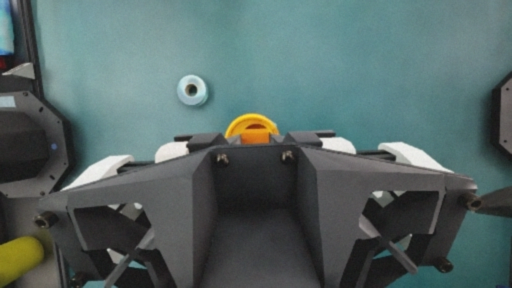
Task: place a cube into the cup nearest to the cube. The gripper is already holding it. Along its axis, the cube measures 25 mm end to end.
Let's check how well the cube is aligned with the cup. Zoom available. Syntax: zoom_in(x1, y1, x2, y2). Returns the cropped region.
zoom_in(220, 80, 320, 180)
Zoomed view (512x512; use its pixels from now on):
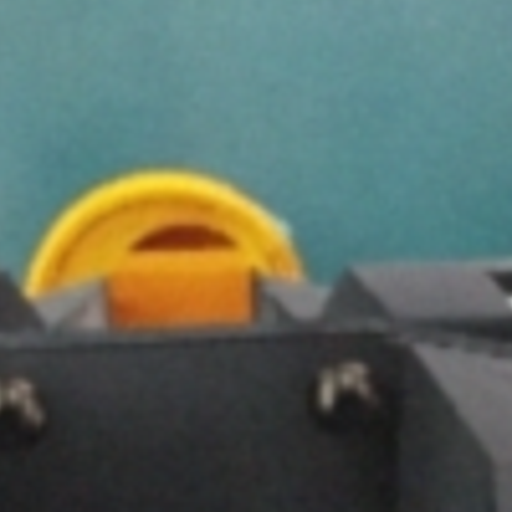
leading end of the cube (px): (184, 311)
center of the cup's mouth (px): (163, 320)
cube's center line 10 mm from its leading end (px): (183, 321)

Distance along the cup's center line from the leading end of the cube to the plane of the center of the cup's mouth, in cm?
Can't tell exactly when looking along the axis: roughly 0 to 1.1 cm. A look from the side would help.
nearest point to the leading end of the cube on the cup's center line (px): (161, 321)
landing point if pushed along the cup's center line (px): (185, 310)

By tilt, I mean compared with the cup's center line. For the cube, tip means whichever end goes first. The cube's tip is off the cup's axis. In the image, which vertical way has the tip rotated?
Up

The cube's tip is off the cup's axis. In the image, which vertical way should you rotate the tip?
Down

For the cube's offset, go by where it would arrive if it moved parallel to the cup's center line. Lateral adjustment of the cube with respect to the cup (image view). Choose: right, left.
Left

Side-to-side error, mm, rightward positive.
5 mm

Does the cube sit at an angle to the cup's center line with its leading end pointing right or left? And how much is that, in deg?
left, 3.5°

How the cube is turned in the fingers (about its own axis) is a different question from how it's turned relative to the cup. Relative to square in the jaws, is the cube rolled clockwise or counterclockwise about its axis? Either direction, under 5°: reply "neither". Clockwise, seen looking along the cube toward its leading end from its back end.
neither
